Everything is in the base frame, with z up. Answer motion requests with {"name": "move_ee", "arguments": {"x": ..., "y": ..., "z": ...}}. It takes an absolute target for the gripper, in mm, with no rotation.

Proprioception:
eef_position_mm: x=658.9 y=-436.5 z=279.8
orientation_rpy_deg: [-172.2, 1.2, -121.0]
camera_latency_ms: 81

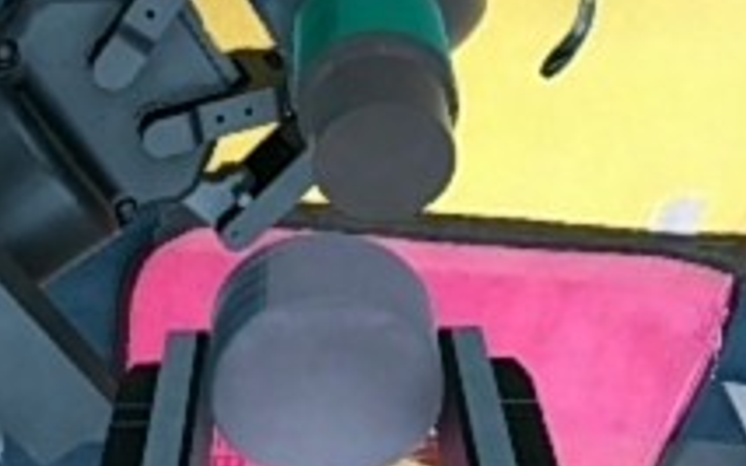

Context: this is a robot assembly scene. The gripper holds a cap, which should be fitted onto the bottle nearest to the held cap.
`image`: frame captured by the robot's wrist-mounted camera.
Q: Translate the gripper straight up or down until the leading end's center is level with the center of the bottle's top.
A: {"name": "move_ee", "arguments": {"x": 658.9, "y": -436.5, "z": 225.2}}
